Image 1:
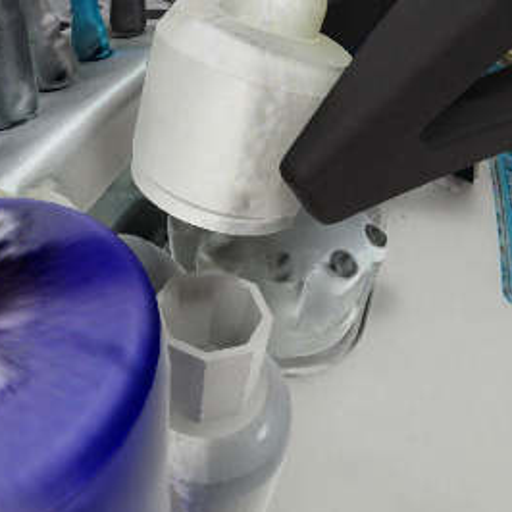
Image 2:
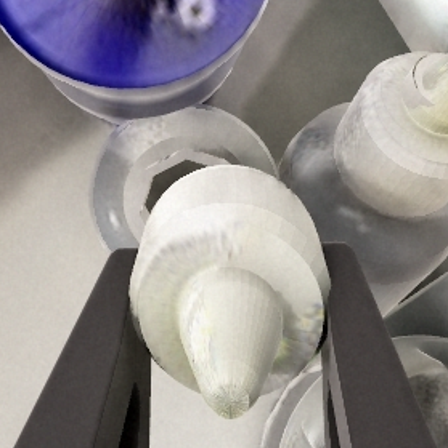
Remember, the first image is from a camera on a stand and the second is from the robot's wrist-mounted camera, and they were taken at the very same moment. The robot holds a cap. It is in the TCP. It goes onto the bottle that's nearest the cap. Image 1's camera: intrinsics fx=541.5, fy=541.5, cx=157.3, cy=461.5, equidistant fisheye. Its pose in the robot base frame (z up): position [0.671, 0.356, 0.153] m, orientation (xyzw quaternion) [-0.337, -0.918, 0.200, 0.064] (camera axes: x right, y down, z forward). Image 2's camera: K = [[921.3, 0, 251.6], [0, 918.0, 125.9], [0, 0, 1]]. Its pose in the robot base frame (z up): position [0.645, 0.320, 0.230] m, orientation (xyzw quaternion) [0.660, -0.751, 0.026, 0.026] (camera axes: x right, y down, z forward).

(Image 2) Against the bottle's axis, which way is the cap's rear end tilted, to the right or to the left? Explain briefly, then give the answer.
Leading end at [230, 248]
30 mm back along its center line: [224, 349]
If it were straight, that would be at [245, 287]
The difference has a component of 21.2 px to the left
At about 10.27 px/mm, that's 21.2 / 10.27 = 2.1 mm
Its rear end leans asin(2.1 / 30) = 4° that way, so its leading end points to the right
Answer: Left

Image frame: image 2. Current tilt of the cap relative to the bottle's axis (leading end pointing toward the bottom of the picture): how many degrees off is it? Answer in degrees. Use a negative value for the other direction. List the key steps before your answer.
Leading end at [230, 248]
30 mm back along its center line: [224, 349]
If it were straight, that would be at [245, 287]
The difference has a component of 63.0 px toward the bottom of the picture
At about 10.26 px/mm, that's 63.0 / 10.26 = 6.1 mm
Its rear end leans asin(6.1 / 30) = 12° that way, so its leading end points toward the top of the picture
Answer: -12

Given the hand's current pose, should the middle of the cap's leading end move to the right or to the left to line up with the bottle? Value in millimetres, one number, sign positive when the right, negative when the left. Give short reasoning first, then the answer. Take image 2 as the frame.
Leading end at [230, 248], bottle at [190, 210]
Gap along the axis ≈ 19.3 mm
Pushed straight on, it lands at [224, 231]
Its miss has a component of 34.2 px to the right
Scale that way ≈ 6.67 px/mm
Offset = 34.2 / 6.67 = 5.1 mm
Answer: -5.1

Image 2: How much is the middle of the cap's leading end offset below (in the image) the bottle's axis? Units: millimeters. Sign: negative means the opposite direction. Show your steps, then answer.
Leading end at [230, 248], bottle at [190, 210]
Gap along the axis ≈ 19.3 mm
Pushed straight on, it lands at [224, 231]
Its miss has a component of 21.9 px toward the bottom of the picture
Scale that way ≈ 6.64 px/mm
Offset = 21.9 / 6.64 = 3.3 mm
Answer: 3.3
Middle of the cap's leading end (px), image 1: [217, 180]
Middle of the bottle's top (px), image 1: [211, 311]
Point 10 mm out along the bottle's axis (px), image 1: [216, 263]
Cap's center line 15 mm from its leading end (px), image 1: [252, 77]
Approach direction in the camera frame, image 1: [0.02, 0.41, 0.91]
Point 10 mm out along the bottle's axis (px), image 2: [190, 216]
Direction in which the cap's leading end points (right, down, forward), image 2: [0.00, -0.20, 0.98]
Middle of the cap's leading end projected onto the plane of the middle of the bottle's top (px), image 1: [209, 281]

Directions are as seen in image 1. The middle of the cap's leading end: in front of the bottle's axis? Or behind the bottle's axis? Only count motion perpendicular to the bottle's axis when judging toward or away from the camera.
Behind

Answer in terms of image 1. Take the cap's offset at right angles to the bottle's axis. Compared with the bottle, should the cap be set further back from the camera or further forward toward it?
Further forward

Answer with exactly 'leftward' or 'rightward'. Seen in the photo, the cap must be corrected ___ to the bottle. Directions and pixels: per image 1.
rightward

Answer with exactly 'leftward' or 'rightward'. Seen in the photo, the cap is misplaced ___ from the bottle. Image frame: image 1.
leftward
